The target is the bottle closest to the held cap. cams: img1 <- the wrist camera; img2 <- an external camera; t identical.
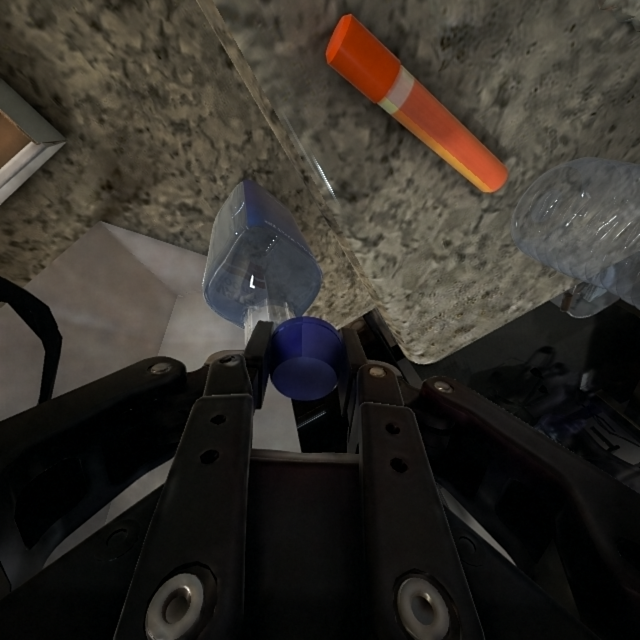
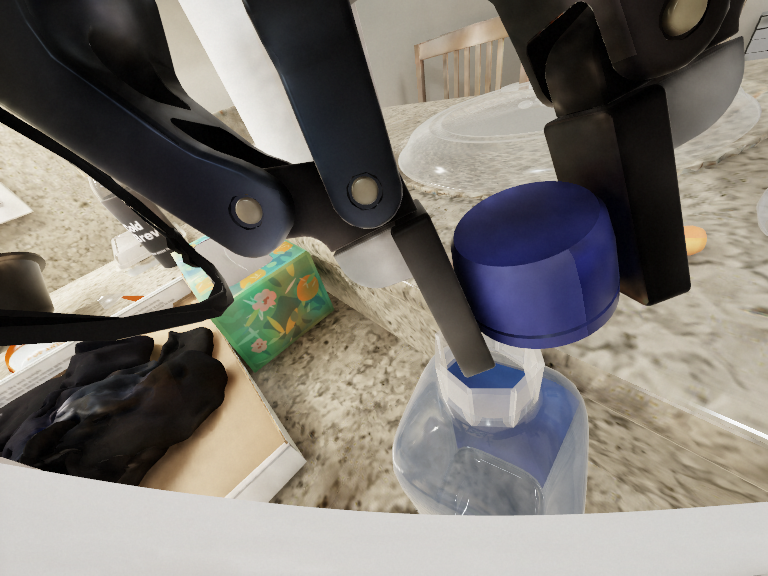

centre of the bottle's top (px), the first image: (273, 341)
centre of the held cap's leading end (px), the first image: (306, 343)
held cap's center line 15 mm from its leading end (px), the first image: (305, 368)
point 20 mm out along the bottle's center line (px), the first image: (277, 372)
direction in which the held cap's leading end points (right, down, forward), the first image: [-0.01, -0.60, 0.80]
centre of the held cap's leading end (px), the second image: (532, 292)
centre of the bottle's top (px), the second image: (484, 347)
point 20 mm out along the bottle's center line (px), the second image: (482, 288)
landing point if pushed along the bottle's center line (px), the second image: (529, 317)
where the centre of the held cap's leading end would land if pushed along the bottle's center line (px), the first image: (302, 330)
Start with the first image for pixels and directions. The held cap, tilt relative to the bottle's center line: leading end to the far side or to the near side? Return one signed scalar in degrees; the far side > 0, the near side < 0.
3
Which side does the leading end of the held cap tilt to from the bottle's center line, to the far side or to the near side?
far side
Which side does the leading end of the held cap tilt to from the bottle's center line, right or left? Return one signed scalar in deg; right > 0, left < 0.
12
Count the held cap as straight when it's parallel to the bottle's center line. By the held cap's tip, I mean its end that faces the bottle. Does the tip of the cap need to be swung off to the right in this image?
No.
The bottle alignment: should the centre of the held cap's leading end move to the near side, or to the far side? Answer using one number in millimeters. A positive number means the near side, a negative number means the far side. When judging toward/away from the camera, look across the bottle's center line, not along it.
-3
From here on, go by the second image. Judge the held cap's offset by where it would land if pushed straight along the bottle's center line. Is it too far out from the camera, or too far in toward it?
Too far out from the camera, 11 mm.
